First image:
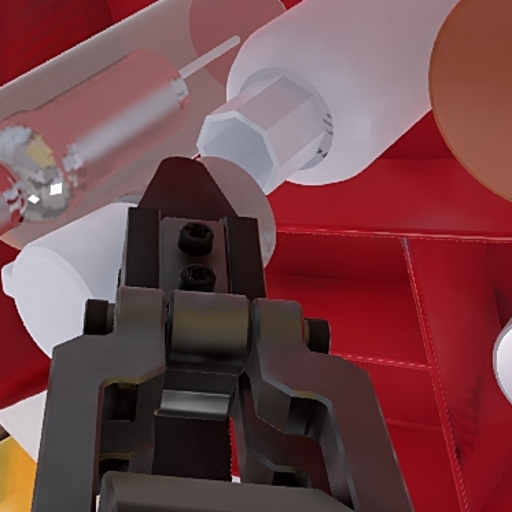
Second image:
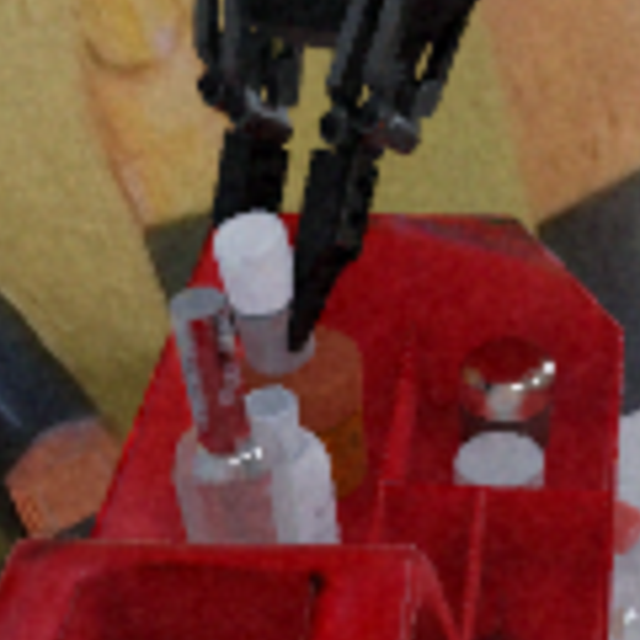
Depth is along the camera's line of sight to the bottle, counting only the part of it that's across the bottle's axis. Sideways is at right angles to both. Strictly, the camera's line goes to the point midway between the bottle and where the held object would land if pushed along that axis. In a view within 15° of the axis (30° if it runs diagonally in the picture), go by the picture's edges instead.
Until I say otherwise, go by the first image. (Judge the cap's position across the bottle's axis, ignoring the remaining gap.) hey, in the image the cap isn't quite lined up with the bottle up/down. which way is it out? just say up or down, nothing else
down

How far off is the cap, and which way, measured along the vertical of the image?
8.2 mm toward the bottom

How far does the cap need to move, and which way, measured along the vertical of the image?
8.2 mm toward the top

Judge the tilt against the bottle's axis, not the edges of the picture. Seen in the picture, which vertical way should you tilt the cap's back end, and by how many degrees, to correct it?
Down, 8°

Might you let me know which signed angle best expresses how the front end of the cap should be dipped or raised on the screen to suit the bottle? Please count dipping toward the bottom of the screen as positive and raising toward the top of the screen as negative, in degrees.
-8°

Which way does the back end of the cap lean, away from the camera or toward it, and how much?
Away from the camera, 2 degrees.

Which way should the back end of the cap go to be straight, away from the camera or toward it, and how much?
Toward the camera, 2 degrees.

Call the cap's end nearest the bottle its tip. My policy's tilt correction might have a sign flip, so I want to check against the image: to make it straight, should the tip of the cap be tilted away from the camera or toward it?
The tip should be tilted away from the camera.

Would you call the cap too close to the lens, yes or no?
Yes

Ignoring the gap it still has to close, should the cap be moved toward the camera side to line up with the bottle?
No
